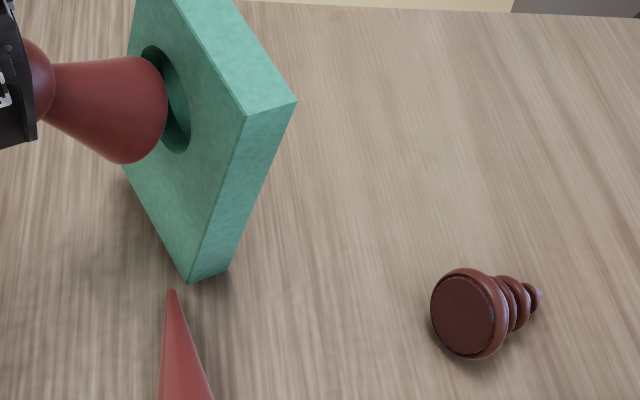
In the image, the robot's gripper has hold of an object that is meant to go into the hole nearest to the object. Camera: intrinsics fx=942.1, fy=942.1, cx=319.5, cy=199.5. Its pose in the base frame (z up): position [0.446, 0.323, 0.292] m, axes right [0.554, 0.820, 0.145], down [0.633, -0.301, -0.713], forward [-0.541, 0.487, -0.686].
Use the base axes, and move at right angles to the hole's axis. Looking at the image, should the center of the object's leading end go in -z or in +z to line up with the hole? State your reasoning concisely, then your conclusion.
Move down in the image ≈ -0.6 mm, along [0.67, 0.00, -0.74]
Move away from the camera ≈ -2.4 mm, along [-0.74, 0.00, -0.67]
z: -0.6 × -0.74 + -2.4 × -0.67 = 2.1 mm
=> +z
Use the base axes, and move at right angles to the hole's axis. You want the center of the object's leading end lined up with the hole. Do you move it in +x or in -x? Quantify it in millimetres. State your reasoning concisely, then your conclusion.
Move down in the image ≈ -0.6 mm, along [0.67, 0.00, -0.74]
Move away from the camera ≈ -2.4 mm, along [-0.74, 0.00, -0.67]
x: -0.6 × 0.67 + -2.4 × -0.74 = 1.4 mm
=> 1.4 mm +x
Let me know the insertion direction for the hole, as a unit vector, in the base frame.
[0.00, 1.00, 0.00]
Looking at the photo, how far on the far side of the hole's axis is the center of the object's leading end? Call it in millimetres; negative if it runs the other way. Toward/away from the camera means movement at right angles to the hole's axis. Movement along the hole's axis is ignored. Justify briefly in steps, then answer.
Leading end at [131, 111], hole at [164, 100]
Gap along the axis ≈ 12.2 mm
Pushed straight in, it lands at [162, 102]
Its miss has a component of 2.6 px away from the camera
Scale that way ≈ 1.05 px/mm
Offset = 2.6 / 1.05 = 2.5 mm
=> 2.5
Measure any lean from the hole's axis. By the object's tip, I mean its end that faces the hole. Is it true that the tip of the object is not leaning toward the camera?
Yes
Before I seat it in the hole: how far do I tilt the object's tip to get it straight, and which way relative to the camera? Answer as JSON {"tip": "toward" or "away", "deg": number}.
{"tip": "toward", "deg": 26}
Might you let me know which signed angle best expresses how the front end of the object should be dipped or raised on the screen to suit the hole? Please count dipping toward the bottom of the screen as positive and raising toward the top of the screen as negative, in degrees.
-19°
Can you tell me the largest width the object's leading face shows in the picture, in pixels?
108
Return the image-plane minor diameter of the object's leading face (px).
76
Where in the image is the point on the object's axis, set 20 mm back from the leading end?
[87, 103]
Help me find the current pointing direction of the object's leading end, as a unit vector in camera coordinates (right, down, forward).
[0.57, 0.06, 0.82]
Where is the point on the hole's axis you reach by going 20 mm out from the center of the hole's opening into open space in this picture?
[112, 114]
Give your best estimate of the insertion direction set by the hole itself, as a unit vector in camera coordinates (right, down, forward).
[0.82, -0.30, 0.49]
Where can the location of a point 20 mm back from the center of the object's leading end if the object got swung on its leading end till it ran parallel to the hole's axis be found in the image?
[77, 126]
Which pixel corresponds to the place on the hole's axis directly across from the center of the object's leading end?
[132, 109]
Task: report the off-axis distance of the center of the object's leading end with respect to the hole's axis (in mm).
2.5
